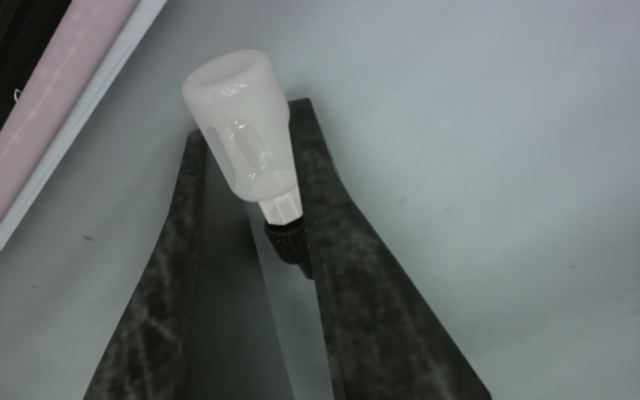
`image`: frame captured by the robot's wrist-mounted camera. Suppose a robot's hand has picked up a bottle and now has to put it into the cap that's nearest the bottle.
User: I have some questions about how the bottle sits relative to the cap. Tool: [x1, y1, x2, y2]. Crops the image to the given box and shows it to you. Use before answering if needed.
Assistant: [160, 40, 450, 330]
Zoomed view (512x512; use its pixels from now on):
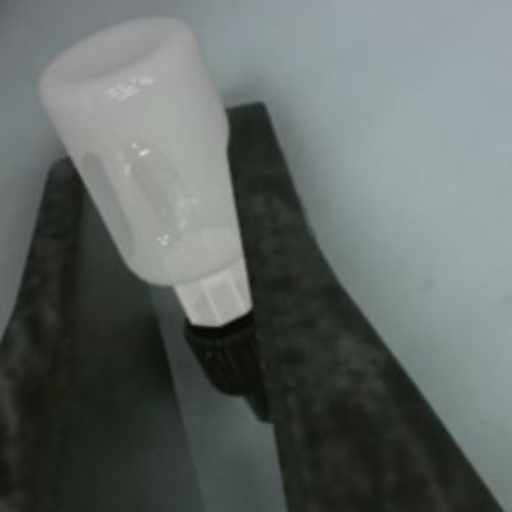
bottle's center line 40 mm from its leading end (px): (113, 57)
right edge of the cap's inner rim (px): (266, 292)
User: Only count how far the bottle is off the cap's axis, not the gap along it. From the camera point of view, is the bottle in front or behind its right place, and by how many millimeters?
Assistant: In front, 6.3 mm
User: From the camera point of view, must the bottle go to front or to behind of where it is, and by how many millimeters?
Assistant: To behind, 6.3 mm
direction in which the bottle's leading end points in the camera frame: [0.29, 0.75, 0.59]
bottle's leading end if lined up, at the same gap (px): (213, 279)
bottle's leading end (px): (222, 299)
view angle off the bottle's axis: 54 degrees
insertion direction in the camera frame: [0.32, 0.77, 0.56]
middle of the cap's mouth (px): (227, 310)
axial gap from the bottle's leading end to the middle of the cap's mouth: 6.6 mm
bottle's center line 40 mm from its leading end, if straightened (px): (107, 55)
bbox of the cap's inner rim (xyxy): [188, 283, 268, 339]
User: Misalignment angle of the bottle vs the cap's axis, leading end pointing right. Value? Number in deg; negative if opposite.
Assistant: -1
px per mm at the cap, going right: 6.2
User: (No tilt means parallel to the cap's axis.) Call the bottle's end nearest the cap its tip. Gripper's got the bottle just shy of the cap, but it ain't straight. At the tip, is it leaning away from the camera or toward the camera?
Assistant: Away
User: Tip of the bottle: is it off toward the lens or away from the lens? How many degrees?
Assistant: Away from the lens, 3°
